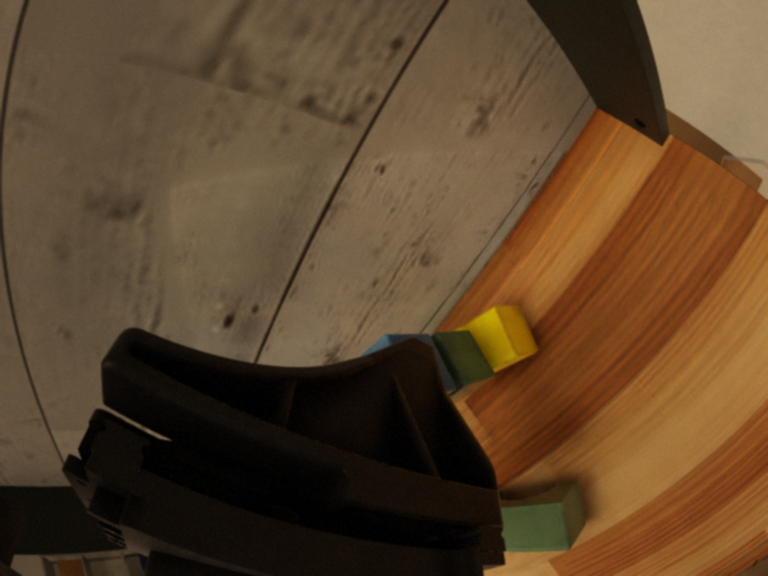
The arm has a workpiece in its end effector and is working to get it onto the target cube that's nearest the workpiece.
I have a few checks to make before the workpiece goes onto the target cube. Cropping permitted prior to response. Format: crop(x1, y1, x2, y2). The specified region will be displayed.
crop(360, 290, 490, 420)
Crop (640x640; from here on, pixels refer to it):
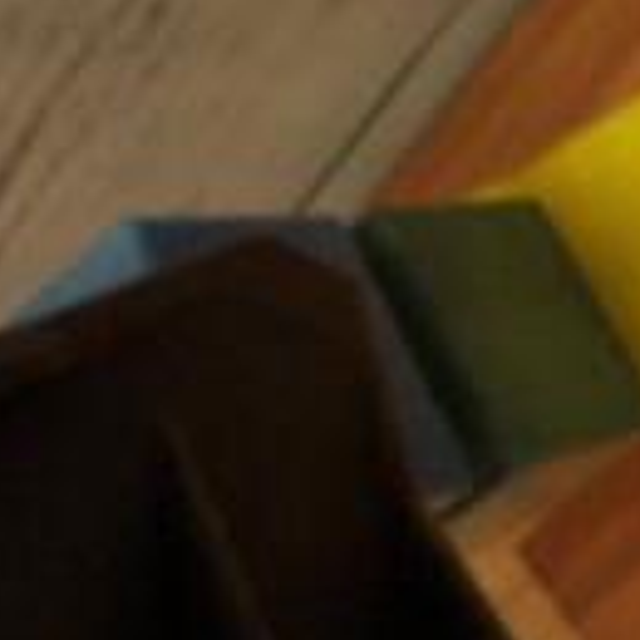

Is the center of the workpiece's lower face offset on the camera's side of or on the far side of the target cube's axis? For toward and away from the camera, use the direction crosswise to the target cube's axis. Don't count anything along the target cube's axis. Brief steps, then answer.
Leading end at [307, 420], target cube at [344, 412]
Gap along the axis ≈ 3.7 mm
Pushed straight on, it lands at [332, 415]
Its miss has a component of 12.9 px away from the camera
Scale that way ≈ 7.99 px/mm
Offset = 12.9 / 7.99 = 1.6 mm
Answer: Far side

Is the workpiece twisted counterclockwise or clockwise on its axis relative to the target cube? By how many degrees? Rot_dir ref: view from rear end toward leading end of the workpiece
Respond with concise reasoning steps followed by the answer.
Across its leading end, its midline runs from [245, 289] to [372, 556]
Matched to the target cube, that would run from [242, 291] to [375, 554]
So it's rolled about 2° clockwise
Answer: Clockwise, 2 degrees

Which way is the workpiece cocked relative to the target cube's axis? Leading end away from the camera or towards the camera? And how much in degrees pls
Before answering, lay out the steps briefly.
If it were straight, the workpiece would be seen about 41° from end-on
It's seen about 40° from end-on
Its rear end leans 41 - 40 = 1° towards the camera, so its leading end points away from the camera
Answer: Away, 1 degree

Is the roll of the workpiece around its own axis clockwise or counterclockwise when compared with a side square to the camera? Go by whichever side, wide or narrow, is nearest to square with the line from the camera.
Counterclockwise
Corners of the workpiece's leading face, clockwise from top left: [156, 362], [342, 209], [483, 484], [272, 618]
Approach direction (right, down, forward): [0.72, 0.05, 0.69]
